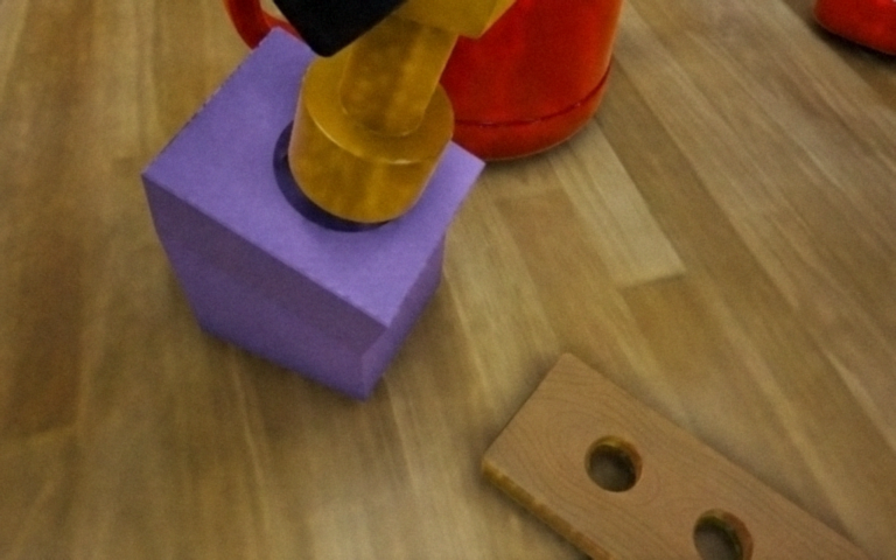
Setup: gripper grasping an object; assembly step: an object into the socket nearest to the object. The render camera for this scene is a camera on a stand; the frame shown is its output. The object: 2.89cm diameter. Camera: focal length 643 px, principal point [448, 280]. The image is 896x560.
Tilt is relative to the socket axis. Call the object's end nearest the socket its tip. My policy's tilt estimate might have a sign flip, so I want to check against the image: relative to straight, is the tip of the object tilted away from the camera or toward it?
The tip is tilted toward the camera.
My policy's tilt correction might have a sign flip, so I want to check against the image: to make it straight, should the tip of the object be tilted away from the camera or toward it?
The tip should be tilted away from the camera.
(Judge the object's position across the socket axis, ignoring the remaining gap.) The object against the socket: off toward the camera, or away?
toward the camera
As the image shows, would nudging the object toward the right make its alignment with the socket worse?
Yes
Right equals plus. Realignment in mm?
-2 mm
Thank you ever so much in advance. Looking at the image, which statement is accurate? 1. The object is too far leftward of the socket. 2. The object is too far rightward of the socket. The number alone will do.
2
